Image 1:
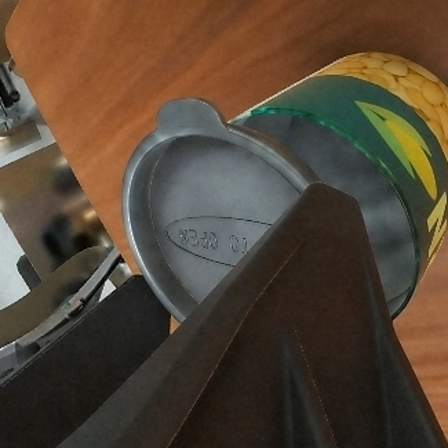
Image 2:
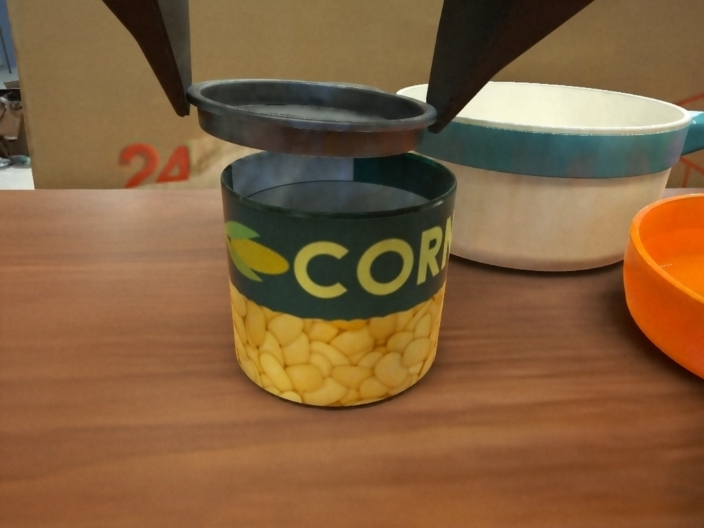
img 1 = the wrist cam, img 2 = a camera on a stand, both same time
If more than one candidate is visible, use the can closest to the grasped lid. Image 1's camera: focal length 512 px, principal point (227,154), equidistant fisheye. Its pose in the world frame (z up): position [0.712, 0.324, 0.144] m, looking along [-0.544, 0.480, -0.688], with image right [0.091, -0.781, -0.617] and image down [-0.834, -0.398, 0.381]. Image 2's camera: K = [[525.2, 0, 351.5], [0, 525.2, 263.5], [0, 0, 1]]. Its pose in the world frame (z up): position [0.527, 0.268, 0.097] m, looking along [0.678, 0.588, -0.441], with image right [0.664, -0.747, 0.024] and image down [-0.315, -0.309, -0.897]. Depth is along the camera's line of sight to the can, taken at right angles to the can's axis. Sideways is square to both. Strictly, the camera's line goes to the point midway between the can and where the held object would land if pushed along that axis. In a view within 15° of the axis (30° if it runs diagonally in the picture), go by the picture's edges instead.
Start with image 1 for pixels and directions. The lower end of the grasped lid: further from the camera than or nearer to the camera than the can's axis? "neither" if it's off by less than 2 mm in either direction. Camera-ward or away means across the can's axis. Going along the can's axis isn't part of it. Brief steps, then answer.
Image 1: leading end at (242,241), can at (296,233)
Image 2: leading end at (313,129), can at (339,172)
Let g be the gap along the axis, d the offset away from image 1's camera, and s the offset downward in image 1
s ≈ -7.2 mm
In image 1 it looks 10.9 mm out along the axis: 0.72 g + 0.7 d + 0.03 s = 10.9
In image 2 it looks 11.4 mm out along the axis: 0.96 g - 0.1 d - 0.26 s = 11.4
Solving: g = 10.5 mm, d = 5.1 mm
Answer: Further

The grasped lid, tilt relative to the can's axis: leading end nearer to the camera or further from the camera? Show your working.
Leading end at (242,241)
10 mm back along its center line: (218,262)
If it were straight, that would be at (216,263)
The difference has a component of 1.7 px nearer to the camera
At about 2.55 px/mm, that's 1.7 / 2.55 = 0.7 mm
Its rear end leans asin(0.7 / 10) = 4° that way, so its leading end points further from the camera
Answer: Further

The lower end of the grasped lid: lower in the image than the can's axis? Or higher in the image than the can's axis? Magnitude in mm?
Higher, 7.2 mm
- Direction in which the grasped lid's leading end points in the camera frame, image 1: [0.58, -0.35, 0.74]
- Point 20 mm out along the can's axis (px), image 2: (340,96)
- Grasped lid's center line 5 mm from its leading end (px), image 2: (314,110)
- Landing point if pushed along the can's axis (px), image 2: (313,166)
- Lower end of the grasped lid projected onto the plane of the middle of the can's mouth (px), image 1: (267,221)

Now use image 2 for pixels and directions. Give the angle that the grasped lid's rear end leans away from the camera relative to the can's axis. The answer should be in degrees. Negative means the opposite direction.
1
